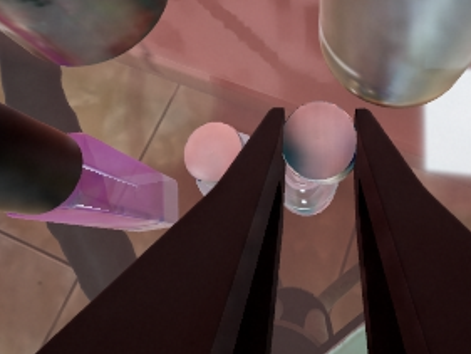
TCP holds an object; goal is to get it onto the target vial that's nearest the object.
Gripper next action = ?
Tilt the object's upper end 5.5 degrees right and 4.6 degrees toward the top of the picture, pivoting on its bottom. Shift the object 0.0064 m left. Then slide it straight on.
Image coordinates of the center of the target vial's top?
(303, 163)
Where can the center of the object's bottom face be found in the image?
(326, 149)
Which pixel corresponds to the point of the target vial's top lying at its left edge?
(282, 163)
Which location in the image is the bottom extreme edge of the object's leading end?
(327, 184)
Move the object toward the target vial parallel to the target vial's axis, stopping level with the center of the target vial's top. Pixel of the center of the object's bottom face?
(324, 163)
